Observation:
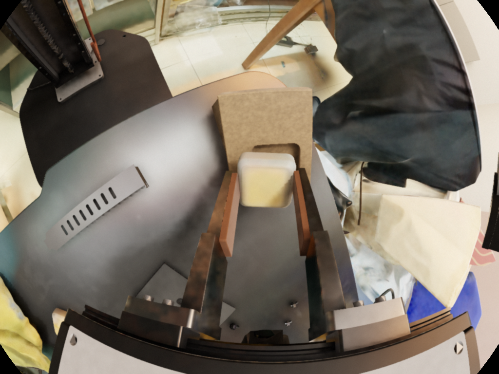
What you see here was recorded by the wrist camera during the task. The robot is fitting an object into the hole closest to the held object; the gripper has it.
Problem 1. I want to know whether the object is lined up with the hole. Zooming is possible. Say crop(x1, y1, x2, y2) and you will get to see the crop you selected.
crop(200, 90, 310, 200)
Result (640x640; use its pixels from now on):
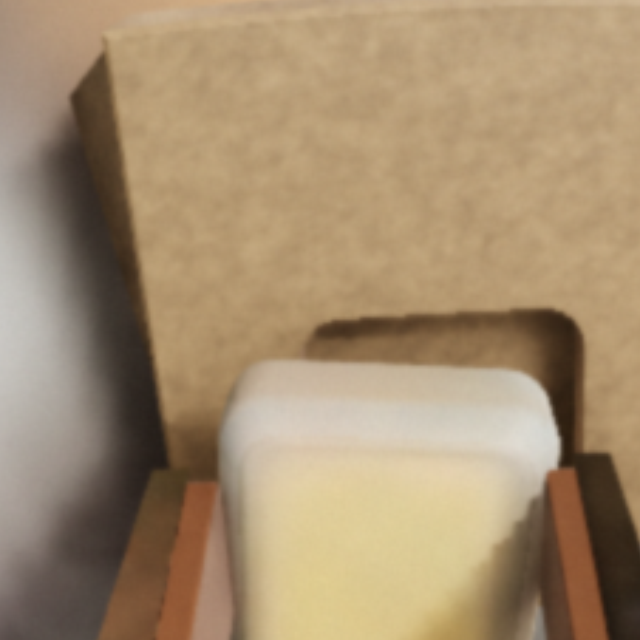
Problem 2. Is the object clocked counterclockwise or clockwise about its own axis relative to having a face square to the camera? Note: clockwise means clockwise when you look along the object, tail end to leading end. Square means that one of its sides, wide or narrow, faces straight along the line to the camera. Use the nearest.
clockwise
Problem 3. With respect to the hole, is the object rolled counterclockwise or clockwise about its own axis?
clockwise
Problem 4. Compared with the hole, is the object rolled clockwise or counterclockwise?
clockwise
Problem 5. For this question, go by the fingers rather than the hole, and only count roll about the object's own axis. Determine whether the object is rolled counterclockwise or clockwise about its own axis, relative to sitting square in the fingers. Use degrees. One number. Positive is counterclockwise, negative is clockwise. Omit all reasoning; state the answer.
-6
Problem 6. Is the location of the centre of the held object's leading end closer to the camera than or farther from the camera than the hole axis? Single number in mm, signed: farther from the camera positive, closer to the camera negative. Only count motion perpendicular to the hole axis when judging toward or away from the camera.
-4.4
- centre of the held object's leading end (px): [383, 503]
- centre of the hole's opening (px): [446, 443]
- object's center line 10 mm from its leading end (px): [382, 551]
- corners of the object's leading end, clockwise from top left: [227, 353], [554, 368], [518, 636], [232, 622]
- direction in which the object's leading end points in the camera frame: [0.08, -0.54, 0.84]
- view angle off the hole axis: 27°
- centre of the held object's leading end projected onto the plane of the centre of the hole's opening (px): [384, 414]
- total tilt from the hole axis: 0°
